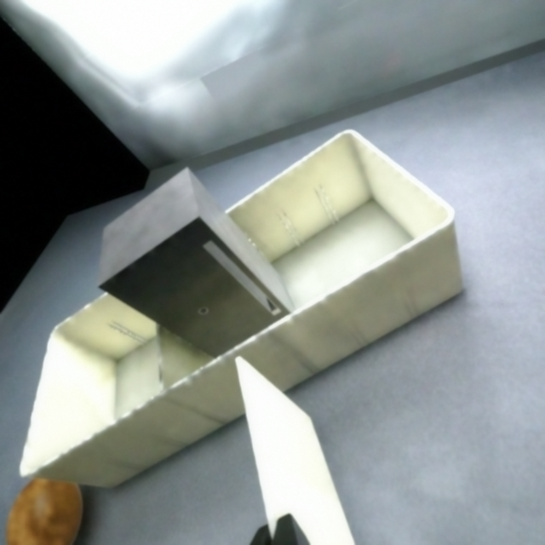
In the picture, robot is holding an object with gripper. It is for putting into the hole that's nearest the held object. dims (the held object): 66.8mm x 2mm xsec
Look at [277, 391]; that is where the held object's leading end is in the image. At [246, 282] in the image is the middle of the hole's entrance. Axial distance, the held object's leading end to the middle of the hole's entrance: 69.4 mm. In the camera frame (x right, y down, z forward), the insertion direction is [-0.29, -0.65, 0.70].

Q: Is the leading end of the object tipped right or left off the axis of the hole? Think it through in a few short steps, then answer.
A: Leading end at [277, 391]
50 mm back along its center line: [315, 522]
If it were straight, that would be at [321, 523]
The difference has a component of 4.9 px left
At about 3.0 px/mm, that's 4.9 / 3.0 = 1.6 mm
Its rear end leans asin(1.6 / 50) = 2° that way, so its leading end points right
Answer: Right
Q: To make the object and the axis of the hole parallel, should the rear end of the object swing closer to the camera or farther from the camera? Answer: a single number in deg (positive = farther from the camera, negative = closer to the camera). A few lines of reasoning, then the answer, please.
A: Leading end at [277, 391]
50 mm back along its center line: [315, 522]
If it were straight, that would be at [321, 523]
The difference has a component of 2.3 px closer to the camera
At about 0.52 px/mm, that's 2.3 / 0.52 = 4.4 mm
Its rear end leans asin(4.4 / 50) = 5° that way, so its leading end points farther from the camera
Answer: +5
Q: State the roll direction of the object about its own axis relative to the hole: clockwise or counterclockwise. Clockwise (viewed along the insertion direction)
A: Clockwise
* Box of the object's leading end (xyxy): [235, 356, 309, 418]
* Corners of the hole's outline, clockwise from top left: [207, 250], [215, 245], [277, 308], [271, 312]
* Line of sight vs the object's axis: 59°
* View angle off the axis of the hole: 45°
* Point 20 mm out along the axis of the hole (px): [255, 307]
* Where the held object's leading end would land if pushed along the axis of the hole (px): [242, 286]
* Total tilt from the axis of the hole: 5°
